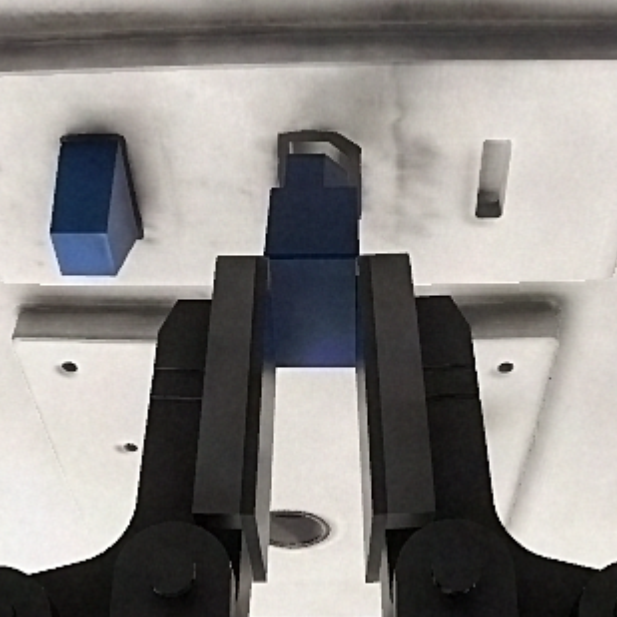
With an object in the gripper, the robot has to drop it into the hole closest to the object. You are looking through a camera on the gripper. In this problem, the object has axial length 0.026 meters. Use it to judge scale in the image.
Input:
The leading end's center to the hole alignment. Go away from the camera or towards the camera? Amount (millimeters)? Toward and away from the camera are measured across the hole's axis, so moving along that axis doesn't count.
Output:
5.4 mm away
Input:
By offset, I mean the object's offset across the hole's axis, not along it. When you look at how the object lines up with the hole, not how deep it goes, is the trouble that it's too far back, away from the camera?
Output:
No
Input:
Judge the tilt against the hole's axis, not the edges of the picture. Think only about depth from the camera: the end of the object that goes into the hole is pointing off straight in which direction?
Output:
Away from the camera
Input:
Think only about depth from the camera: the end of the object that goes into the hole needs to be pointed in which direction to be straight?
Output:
Toward the camera
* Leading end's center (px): (318, 200)
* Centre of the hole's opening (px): (320, 185)
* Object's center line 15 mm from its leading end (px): (315, 264)
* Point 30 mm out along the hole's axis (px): (318, 323)
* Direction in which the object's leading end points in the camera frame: [0.09, -0.56, 0.82]
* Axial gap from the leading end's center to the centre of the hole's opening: 9.9 mm
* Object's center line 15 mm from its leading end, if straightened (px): (317, 271)
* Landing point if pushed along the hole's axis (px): (318, 159)
